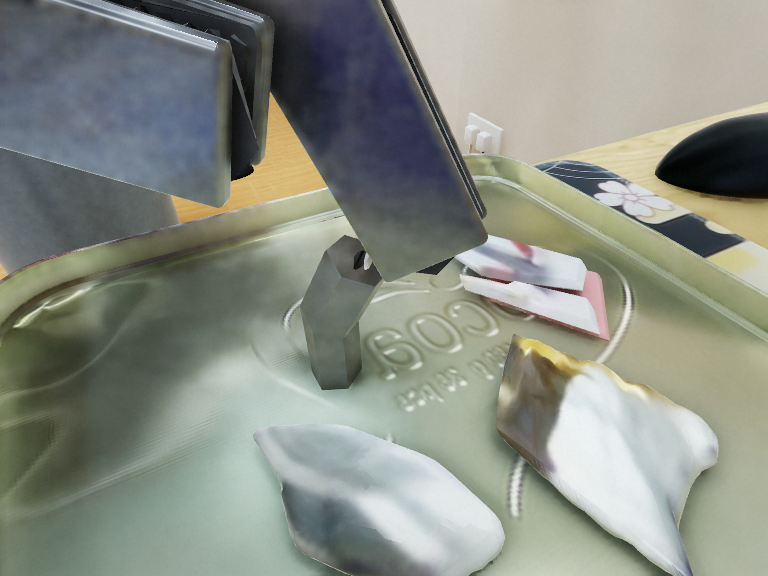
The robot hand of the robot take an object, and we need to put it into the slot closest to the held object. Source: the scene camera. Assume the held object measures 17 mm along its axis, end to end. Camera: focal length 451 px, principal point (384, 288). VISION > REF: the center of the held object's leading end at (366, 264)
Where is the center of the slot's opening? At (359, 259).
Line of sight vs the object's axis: 54°
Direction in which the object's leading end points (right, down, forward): [-0.29, 0.74, 0.61]
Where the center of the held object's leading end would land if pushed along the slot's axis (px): (365, 266)
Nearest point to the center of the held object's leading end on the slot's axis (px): (360, 258)

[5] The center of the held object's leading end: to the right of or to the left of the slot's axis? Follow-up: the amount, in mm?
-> 2.3 mm right

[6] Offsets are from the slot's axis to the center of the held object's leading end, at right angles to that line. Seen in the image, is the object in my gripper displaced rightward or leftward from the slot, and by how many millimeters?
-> Rightward, 2.3 mm

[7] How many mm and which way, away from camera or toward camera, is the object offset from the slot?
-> 1.1 mm toward the camera.

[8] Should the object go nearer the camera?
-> No

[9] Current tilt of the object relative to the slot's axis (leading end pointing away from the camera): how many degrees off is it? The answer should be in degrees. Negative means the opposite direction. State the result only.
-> -6
